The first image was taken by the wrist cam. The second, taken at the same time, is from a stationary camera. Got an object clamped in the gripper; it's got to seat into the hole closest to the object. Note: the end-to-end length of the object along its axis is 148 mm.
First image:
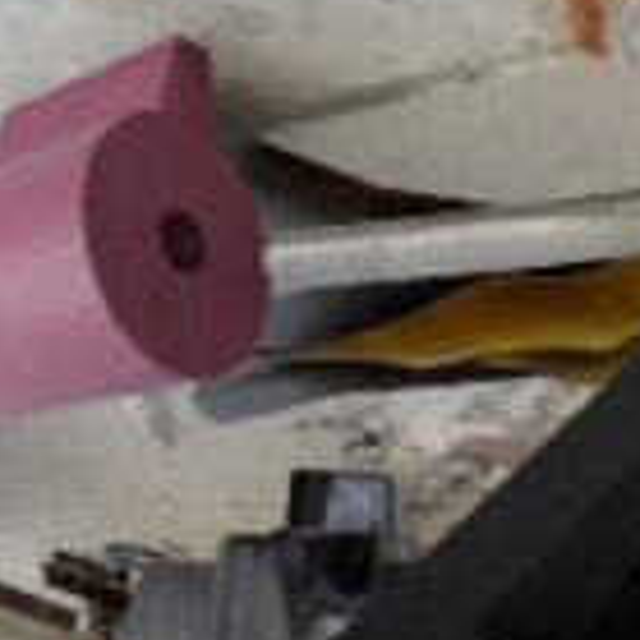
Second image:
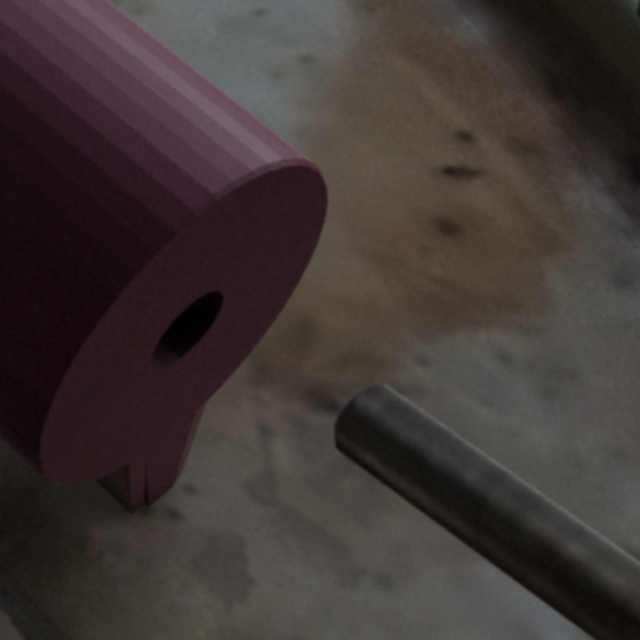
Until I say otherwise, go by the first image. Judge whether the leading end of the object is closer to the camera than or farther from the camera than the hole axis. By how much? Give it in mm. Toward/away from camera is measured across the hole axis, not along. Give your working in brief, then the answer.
The first image: leading end at (275, 261), hole at (183, 241)
The second image: leading end at (352, 410), hole at (187, 330)
Let g be the gap along the axis, d the offset away from the first image's camera, and s the offset downward in the first image
s ≈ 6.3 mm
In the first image it looks 11.4 mm out along the axis: 0.74 g + 0.67 d - 0.02 s = 11.4
In the second image it looks -4.4 mm across the axis (down is positive): 1.0 d = -4.4
Solving: g = 19.6 mm, d = -4.4 mm
Final answer: Closer, 4.4 mm

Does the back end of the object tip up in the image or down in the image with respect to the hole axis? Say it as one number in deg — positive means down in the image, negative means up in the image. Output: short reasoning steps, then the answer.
Leading end at (275, 261)
30 mm back along its center line: (460, 244)
If it were straight, that would be at (456, 207)
The difference has a component of 36.5 px down in the image
At about 8.08 px/mm, that's 36.5 / 8.08 = 4.5 mm
Its back end leans asin(4.5 / 30) = 9° that way, so its leading end points up in the image
Final answer: 9

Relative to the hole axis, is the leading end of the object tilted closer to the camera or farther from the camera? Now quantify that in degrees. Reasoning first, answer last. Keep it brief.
If it were straight, the object would be seen about 52° from end-on
It's seen about 50° from end-on
Its back end leans 52 - 50 = 2° closer to the camera, so its leading end points farther from the camera
Final answer: Farther, 2 degrees
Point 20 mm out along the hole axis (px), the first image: (282, 210)
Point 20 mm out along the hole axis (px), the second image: (337, 460)
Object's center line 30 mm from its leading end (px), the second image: (616, 612)
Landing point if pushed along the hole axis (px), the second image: (201, 281)
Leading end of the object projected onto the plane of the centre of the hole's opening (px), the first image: (177, 289)

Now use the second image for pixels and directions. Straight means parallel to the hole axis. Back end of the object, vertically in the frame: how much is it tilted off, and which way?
3°, up

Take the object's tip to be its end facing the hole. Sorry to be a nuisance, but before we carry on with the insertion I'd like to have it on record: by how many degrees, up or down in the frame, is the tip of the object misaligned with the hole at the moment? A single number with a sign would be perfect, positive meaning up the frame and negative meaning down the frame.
-3°
